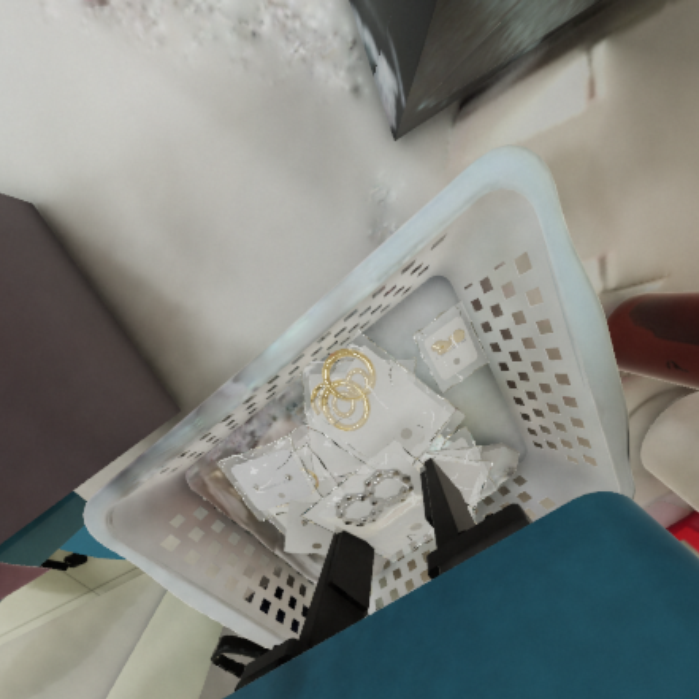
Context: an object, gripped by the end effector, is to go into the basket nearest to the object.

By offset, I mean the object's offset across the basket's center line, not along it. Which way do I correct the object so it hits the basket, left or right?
left
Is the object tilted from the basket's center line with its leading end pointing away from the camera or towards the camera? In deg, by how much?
16° towards
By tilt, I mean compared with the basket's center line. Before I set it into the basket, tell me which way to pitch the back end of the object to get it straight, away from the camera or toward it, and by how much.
Toward the camera by 16°
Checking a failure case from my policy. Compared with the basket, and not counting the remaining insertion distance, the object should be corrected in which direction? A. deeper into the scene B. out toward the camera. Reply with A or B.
A
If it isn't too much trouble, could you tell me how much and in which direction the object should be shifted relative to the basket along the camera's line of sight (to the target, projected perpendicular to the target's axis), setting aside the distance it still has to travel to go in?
9.5 mm away from the camera
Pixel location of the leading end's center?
(396, 513)
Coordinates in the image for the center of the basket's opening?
(392, 515)
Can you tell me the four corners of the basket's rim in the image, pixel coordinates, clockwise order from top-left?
(92, 523), (523, 161), (626, 508), (334, 672)
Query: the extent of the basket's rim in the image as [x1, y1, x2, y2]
[92, 161, 626, 672]
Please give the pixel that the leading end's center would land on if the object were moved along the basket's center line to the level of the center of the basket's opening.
(392, 499)
